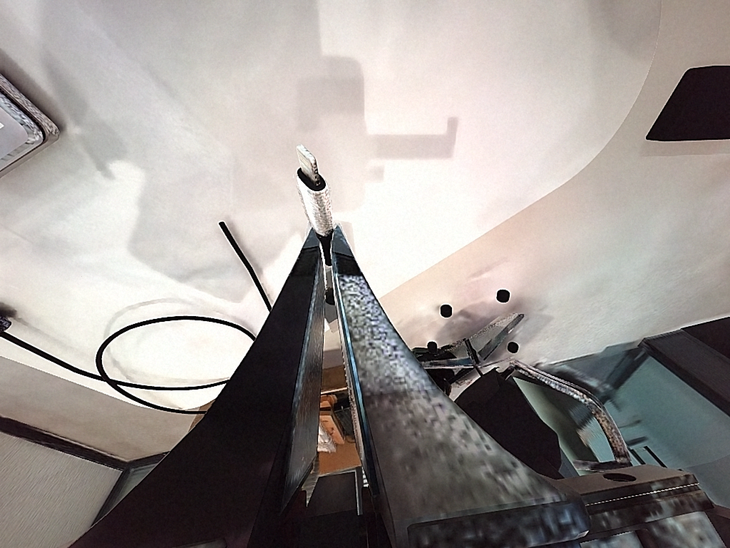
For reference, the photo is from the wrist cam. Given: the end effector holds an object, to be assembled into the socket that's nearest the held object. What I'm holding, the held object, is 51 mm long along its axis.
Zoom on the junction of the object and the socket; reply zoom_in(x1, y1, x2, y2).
zoom_in(260, 180, 400, 320)
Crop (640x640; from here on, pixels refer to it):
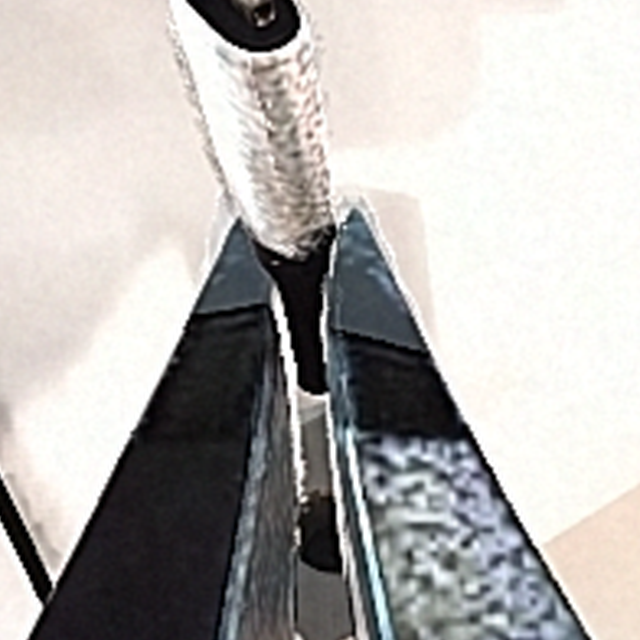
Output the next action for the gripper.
Move the object 2.1 mm left and 4.6 mm toward the camera. Then guide it straight in.
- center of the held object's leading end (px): [319, 375]
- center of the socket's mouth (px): [333, 529]
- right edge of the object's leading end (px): [343, 370]
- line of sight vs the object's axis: 29.3 degrees
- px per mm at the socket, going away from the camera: 8.2
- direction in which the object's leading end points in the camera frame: [-0.03, 0.43, 0.90]
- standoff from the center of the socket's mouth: 27.9 mm
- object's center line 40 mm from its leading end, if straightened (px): [250, 49]
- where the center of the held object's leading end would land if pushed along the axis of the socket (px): [343, 488]
